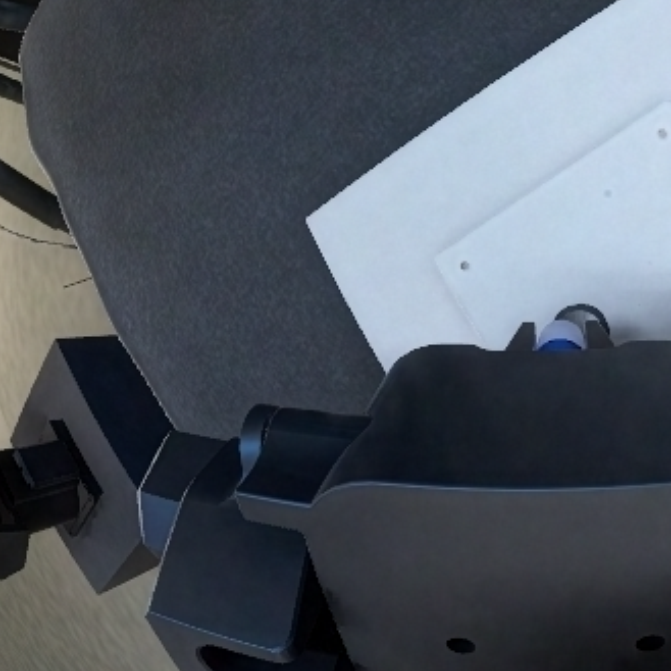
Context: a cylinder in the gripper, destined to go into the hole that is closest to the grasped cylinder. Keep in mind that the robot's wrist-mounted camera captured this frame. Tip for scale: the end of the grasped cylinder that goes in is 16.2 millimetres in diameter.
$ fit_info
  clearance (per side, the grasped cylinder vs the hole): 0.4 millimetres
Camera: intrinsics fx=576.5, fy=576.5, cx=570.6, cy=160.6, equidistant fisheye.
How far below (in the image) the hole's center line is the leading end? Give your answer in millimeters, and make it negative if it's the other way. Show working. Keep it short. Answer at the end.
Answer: Leading end at (561, 341), hole at (579, 333)
Gap along the axis ≈ 4.4 mm
Pushed straight in, it lands at (563, 339)
Its miss has a component of 6.7 px down in the image
Scale that way ≈ 2.66 px/mm
Offset = 6.7 / 2.66 = 2.5 mm
=> 2.5

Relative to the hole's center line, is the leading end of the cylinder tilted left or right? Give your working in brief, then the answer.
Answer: Leading end at (561, 341)
10 mm back along its center line: (561, 345)
If it were straight, that would be at (556, 345)
The difference has a component of 4.2 px right
At about 2.88 px/mm, that's 4.2 / 2.88 = 1.5 mm
Its back end leans asin(1.5 / 10) = 9° that way, so its leading end points left
=> left

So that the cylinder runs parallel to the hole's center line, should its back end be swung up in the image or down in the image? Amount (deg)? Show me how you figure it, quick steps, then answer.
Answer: Leading end at (561, 341)
10 mm back along its center line: (561, 345)
If it were straight, that would be at (556, 345)
The difference has a component of 0.1 px down in the image
At about 2.83 px/mm, that's 0.1 / 2.83 = 0.0 mm
Its back end leans asin(0.0 / 10) = 0° that way
=> 0°
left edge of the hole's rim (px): (556, 333)
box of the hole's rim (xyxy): [556, 310, 602, 356]
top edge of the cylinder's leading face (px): (561, 319)
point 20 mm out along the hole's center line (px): (572, 340)
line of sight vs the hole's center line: 10°
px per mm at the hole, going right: 2.7
